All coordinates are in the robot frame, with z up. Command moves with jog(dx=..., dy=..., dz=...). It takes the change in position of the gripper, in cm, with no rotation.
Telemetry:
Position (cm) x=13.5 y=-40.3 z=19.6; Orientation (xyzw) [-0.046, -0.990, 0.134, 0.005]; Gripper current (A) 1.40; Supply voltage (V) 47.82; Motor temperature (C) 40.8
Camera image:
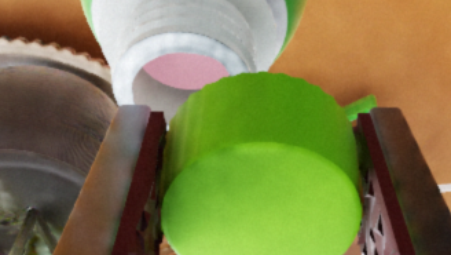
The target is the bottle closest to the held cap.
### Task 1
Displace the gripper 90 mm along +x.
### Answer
jog(dx=9.0, dy=0.0, dz=0.0)

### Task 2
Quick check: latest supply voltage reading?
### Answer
47.82 V
